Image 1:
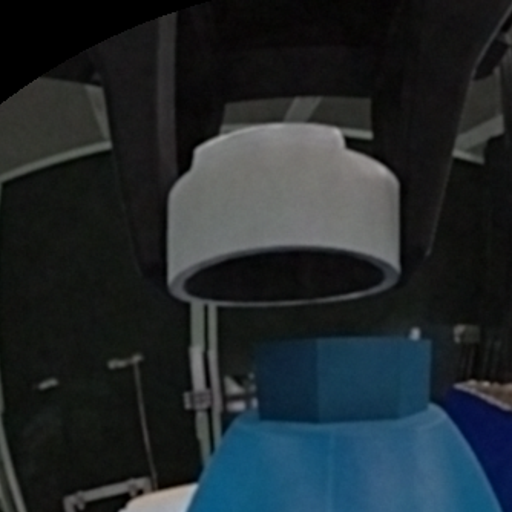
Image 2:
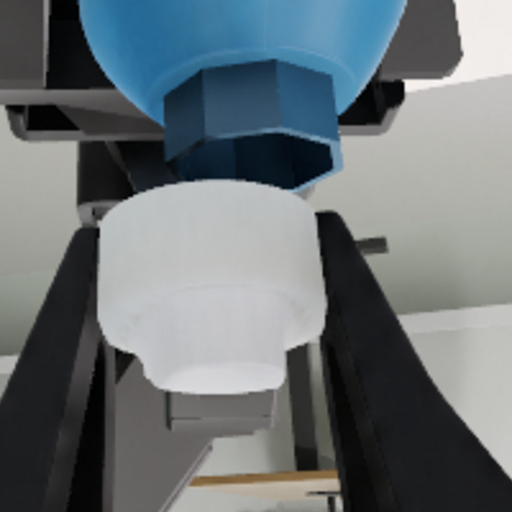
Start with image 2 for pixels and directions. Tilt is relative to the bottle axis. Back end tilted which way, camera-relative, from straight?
Toward the camera.
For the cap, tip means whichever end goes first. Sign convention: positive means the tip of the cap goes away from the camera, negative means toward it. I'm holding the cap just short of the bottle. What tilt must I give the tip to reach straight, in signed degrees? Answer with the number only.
-6
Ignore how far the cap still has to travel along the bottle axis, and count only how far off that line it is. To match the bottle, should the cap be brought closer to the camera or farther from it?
Closer
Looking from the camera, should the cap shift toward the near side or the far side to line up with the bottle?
Near side
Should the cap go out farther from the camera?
No
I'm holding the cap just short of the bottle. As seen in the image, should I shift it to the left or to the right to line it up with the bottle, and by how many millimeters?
To the right, 7.5 mm
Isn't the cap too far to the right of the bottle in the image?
No
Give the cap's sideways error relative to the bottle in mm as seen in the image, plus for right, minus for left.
-7.5 mm
